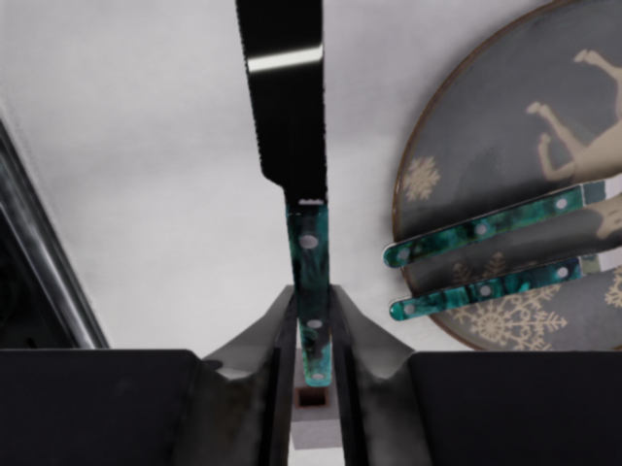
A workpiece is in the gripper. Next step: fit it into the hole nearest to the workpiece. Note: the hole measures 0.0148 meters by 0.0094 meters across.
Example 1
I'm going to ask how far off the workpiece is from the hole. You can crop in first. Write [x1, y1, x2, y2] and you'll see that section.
[270, 320, 370, 420]
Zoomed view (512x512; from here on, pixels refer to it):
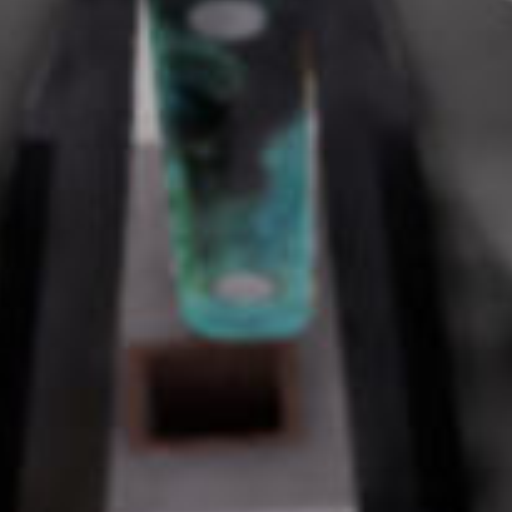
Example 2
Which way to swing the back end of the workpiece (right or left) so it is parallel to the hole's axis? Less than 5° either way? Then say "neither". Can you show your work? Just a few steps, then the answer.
Leading end at (249, 307)
30 mm back along its center line: (239, 159)
If it were straight, that would be at (238, 156)
The difference has a component of 0.8 px right
At about 11.21 px/mm, that's 0.8 / 11.21 = 0.1 mm
Its back end leans asin(0.1 / 30) = 0° that way
Final answer: neither
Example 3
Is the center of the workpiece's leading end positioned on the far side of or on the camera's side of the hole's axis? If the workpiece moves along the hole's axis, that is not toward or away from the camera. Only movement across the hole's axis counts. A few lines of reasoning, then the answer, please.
Leading end at (249, 307), hole at (212, 392)
Gap along the axis ≈ 15.4 mm
Pushed straight in, it lands at (253, 372)
Its miss has a component of 15.7 px away from the camera
Scale that way ≈ 9.52 px/mm
Offset = 15.7 / 9.52 = 1.6 mm
Final answer: Far side
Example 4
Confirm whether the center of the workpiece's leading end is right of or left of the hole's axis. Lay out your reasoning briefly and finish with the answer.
Leading end at (249, 307), hole at (212, 392)
Gap along the axis ≈ 15.4 mm
Pushed straight in, it lands at (253, 372)
Its miss has a component of 43.1 px right
Scale that way ≈ 9.52 px/mm
Offset = 43.1 / 9.52 = 4.5 mm
Final answer: Right
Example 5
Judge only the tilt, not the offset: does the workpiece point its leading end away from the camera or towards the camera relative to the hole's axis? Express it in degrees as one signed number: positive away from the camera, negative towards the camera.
1
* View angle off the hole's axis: 23°
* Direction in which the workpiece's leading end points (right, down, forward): [0.04, 0.71, 0.70]
